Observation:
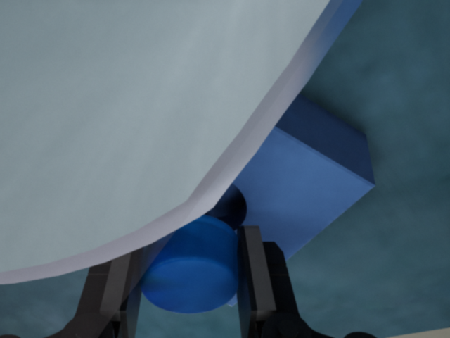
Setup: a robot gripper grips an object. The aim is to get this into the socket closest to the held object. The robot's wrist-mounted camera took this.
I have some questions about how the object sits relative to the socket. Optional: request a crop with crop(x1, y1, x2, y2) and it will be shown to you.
crop(90, 120, 300, 330)
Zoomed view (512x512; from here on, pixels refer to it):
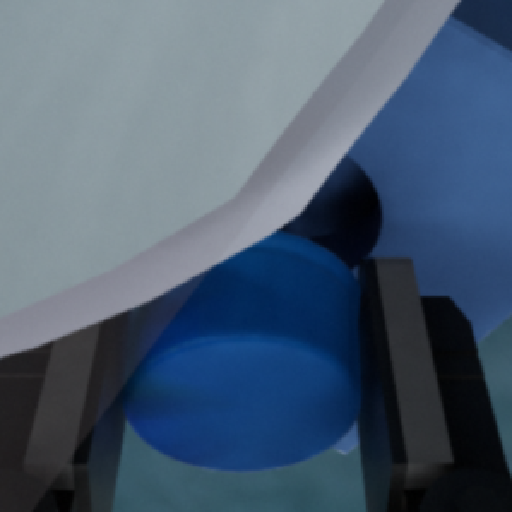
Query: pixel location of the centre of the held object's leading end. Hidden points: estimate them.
(245, 303)
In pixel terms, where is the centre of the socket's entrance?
(269, 208)
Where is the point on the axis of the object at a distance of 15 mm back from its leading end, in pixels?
(242, 393)
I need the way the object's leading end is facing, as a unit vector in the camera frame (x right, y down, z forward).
[-0.04, -0.64, 0.77]
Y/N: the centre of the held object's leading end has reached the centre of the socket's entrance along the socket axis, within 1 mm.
no
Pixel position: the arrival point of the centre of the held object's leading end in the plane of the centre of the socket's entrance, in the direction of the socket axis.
(267, 221)
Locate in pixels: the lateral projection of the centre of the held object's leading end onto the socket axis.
(247, 290)
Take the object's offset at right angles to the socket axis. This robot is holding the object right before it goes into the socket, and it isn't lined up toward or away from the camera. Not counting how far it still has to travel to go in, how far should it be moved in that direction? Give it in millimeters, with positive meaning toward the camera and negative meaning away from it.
+2.8 mm
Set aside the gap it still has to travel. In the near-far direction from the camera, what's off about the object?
It's too far from the camera.
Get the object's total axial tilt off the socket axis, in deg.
10 deg
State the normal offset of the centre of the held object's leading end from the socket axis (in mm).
2.8 mm
